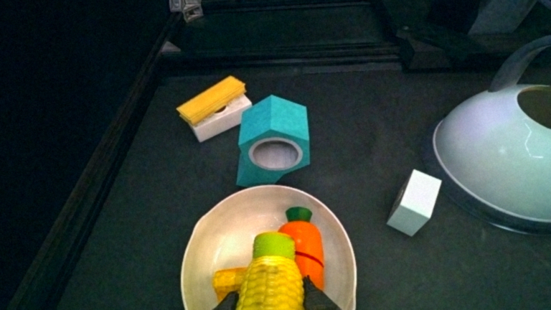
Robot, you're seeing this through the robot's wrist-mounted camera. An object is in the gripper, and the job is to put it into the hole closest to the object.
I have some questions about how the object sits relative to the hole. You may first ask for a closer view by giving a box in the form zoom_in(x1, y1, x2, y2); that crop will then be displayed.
zoom_in(110, 20, 400, 310)
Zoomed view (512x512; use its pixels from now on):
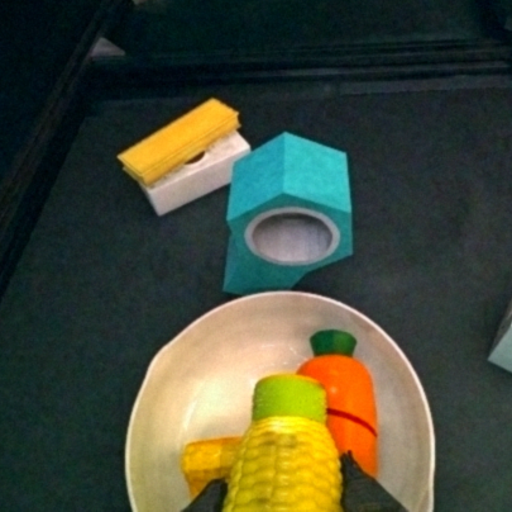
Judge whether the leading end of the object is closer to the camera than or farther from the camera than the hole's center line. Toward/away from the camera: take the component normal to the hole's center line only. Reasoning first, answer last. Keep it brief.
Leading end at (289, 387), hole at (292, 238)
Gap along the axis ≈ 63.8 mm
Pushed straight in, it lands at (291, 242)
Its miss has a component of 3.5 px farther from the camera
Scale that way ≈ 1.39 px/mm
Offset = 3.5 / 1.39 = 2.5 mm
Final answer: farther
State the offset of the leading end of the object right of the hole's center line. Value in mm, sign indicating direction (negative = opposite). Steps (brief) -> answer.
Leading end at (289, 387), hole at (292, 238)
Gap along the axis ≈ 63.8 mm
Pushed straight in, it lands at (291, 242)
Its miss has a component of 0.8 px left
Scale that way ≈ 2.3 px/mm
Offset = 0.8 / 2.3 = 0.3 mm
Final answer: -0.3
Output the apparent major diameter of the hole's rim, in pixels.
80
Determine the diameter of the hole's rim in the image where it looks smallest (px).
49
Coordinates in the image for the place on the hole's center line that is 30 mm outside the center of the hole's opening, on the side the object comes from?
(291, 299)
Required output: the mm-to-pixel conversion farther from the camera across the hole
1.4
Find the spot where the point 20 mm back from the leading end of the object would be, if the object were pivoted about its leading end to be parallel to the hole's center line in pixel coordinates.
(289, 448)
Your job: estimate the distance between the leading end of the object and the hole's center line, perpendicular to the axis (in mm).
2.5
